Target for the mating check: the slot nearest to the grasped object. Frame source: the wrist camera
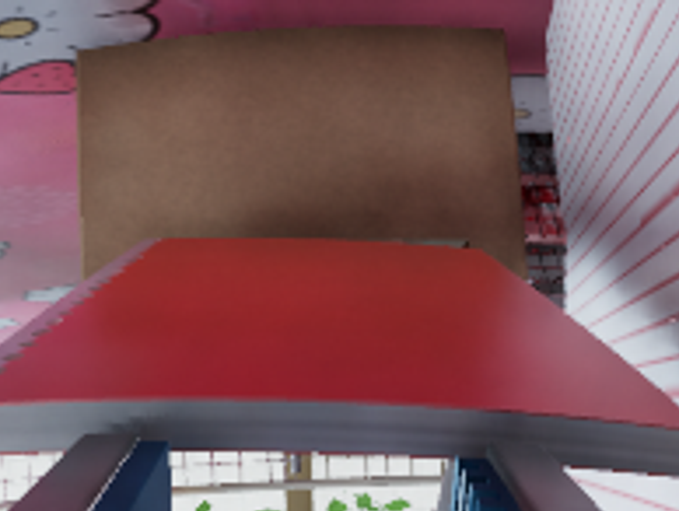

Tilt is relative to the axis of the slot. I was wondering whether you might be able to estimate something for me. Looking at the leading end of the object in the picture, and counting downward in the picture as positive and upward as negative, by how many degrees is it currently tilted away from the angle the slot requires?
-20°
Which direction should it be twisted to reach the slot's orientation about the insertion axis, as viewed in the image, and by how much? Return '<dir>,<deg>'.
counterclockwise,5
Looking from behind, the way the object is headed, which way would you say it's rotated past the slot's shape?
Clockwise.
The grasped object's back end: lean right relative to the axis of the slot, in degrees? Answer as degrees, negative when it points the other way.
0
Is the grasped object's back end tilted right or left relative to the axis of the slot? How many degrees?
0°
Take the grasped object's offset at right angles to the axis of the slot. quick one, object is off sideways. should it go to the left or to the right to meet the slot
to the left
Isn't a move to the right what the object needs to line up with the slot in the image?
No
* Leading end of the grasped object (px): [312, 250]
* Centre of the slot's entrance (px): [305, 260]
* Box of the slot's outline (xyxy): [140, 240, 470, 290]
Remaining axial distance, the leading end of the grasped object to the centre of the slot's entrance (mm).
Hard to tell when looking along the axis: roughly 5 to 28 mm. A look from the side would settle it.
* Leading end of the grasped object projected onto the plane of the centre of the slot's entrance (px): [311, 262]
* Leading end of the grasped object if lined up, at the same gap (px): [305, 248]
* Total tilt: 20°
